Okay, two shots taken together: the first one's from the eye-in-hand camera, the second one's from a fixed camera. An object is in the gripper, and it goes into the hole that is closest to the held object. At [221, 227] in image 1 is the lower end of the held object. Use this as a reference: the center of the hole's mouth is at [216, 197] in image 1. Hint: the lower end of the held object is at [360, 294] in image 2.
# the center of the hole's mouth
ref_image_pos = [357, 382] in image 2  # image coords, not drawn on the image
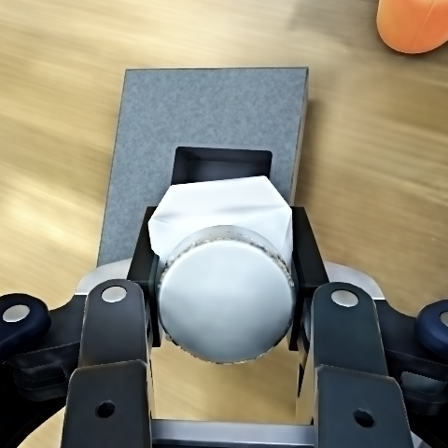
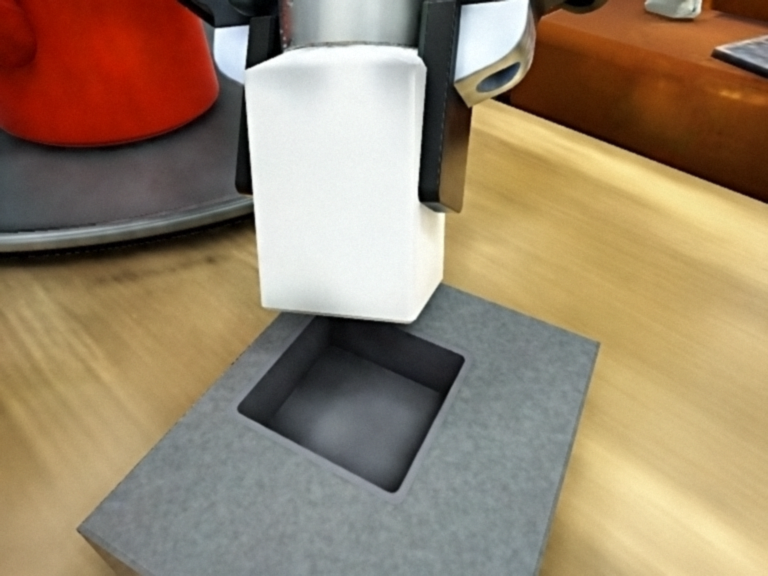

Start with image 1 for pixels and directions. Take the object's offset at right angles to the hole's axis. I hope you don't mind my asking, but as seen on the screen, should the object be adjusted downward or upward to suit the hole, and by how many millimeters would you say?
Upward, 14.5 mm
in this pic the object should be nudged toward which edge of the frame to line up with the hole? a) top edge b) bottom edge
a
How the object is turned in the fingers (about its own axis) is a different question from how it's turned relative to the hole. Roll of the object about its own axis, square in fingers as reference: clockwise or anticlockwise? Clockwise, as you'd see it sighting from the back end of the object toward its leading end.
Anticlockwise
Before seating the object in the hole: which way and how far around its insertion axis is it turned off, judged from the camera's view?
counterclockwise 11°
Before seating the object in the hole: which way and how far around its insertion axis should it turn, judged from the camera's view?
clockwise 11°
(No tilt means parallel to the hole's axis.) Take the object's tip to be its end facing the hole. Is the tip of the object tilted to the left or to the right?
The tip is tilted to the left.
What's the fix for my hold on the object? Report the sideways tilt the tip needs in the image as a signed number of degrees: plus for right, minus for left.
11°
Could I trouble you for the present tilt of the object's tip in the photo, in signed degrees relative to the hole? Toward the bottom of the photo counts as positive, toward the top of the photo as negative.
-24°
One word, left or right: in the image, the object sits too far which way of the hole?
right
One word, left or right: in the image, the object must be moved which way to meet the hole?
left
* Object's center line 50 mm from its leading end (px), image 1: [224, 280]
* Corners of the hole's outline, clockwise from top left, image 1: [176, 146], [273, 150], [258, 252], [162, 240]
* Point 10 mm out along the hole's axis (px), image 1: [210, 191]
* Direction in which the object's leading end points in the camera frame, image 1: [0.07, -0.35, 0.93]
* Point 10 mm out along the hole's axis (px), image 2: [358, 355]
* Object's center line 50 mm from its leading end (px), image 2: [355, 69]
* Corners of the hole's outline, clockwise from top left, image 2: [329, 299], [466, 357], [395, 495], [233, 410]
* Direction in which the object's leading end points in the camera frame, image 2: [0.00, 0.96, 0.29]
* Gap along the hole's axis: 14.3 mm
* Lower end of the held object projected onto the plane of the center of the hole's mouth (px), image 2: [358, 333]
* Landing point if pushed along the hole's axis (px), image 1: [228, 232]
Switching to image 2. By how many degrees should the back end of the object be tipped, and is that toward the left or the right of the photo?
3°, toward the right.
